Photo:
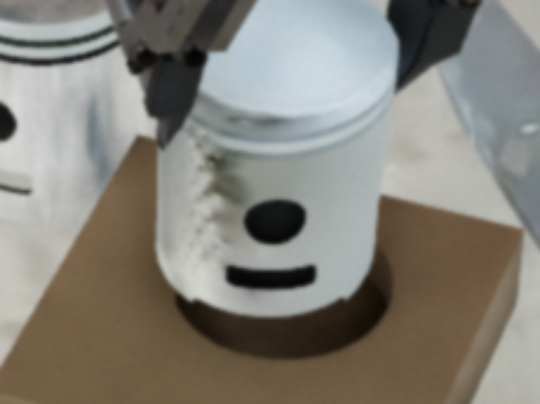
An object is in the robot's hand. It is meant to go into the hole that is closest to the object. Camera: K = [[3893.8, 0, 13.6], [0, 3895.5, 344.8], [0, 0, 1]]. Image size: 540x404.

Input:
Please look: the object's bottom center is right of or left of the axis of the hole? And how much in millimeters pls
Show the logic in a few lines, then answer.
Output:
Bottom at [264, 248], hole at [281, 281]
Gap along the axis ≈ 4.2 mm
Pushed straight in, it lands at [263, 260]
Its miss has a component of 19.1 px left
Scale that way ≈ 3.92 px/mm
Offset = 19.1 / 3.92 = 4.9 mm
Final answer: left, 4.9 mm
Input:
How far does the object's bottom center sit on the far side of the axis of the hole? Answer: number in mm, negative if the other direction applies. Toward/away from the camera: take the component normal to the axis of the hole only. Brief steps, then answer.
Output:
Bottom at [264, 248], hole at [281, 281]
Gap along the axis ≈ 4.2 mm
Pushed straight in, it lands at [263, 260]
Its miss has a component of 20.2 px away from the camera
Scale that way ≈ 2.59 px/mm
Offset = 20.2 / 2.59 = 7.8 mm
Final answer: 7.8
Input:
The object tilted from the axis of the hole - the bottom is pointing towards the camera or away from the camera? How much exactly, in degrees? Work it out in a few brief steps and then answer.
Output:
Bottom at [264, 248]
50 mm back along its center line: [275, 97]
If it were straight, that would be at [270, 96]
The difference has a component of 1.2 px towards the camera
At about 2.55 px/mm, that's 1.2 / 2.55 = 0.5 mm
Its top leans asin(0.5 / 50) = 1° that way, so its bottom points away from the camera
Final answer: away, 1 deg
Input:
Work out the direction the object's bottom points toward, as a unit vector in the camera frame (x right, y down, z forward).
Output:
[-0.01, 0.73, 0.69]
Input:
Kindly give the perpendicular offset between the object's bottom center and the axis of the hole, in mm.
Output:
9.2 mm
